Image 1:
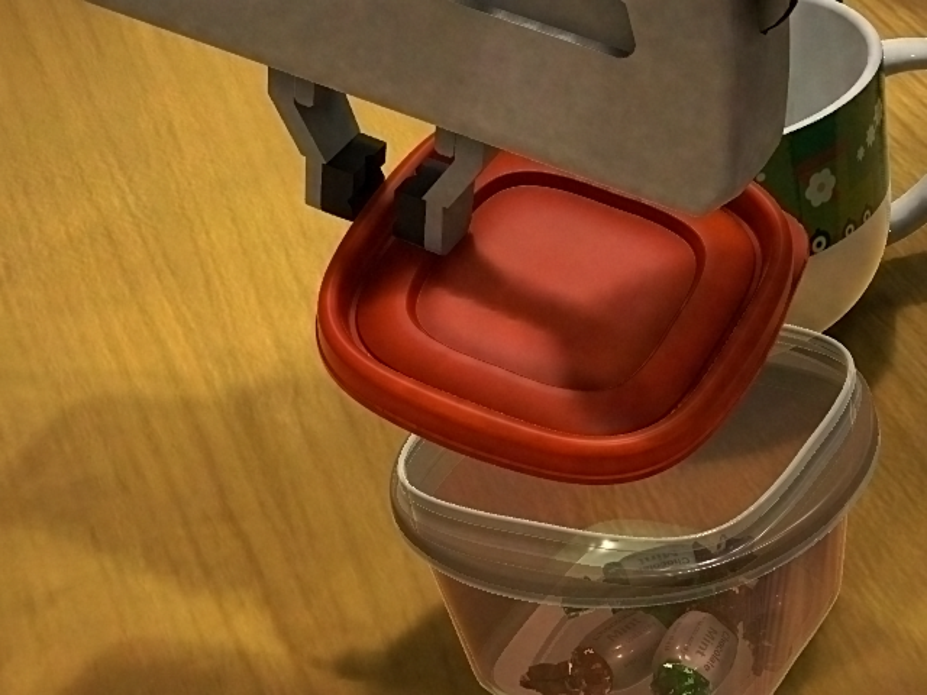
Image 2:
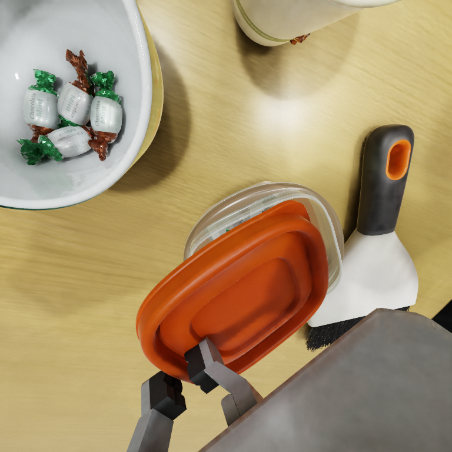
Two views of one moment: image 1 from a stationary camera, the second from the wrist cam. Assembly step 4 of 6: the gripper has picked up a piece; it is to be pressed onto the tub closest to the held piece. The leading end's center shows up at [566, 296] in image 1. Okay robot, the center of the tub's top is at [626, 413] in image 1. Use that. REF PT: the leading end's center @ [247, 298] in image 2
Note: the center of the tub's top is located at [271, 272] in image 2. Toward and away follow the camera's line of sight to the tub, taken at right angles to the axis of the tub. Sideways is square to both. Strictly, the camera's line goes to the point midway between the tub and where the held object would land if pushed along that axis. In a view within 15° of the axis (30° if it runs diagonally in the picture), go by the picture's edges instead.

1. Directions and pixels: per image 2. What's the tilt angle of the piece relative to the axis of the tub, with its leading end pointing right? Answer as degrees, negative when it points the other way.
-15.8

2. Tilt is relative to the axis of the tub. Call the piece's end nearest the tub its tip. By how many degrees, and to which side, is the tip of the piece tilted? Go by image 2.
15.8° to the left

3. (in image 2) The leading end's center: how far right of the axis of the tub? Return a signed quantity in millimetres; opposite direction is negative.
-22

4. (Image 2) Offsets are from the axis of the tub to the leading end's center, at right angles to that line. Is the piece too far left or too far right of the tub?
left

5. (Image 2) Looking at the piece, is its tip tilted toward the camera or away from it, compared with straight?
toward

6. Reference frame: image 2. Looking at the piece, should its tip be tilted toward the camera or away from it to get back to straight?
away

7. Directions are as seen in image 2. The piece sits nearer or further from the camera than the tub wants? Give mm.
Nearer, 11 mm.

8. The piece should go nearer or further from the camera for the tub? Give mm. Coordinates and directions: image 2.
Further, 11 mm.
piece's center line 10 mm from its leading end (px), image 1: [566, 270]
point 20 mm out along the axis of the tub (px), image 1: [616, 347]
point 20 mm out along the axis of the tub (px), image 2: [281, 292]
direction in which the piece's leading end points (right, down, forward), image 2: [-0.44, -0.48, 0.76]
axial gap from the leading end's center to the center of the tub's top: 25 mm
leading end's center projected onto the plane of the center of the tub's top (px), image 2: [239, 272]
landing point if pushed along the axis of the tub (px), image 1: [579, 376]
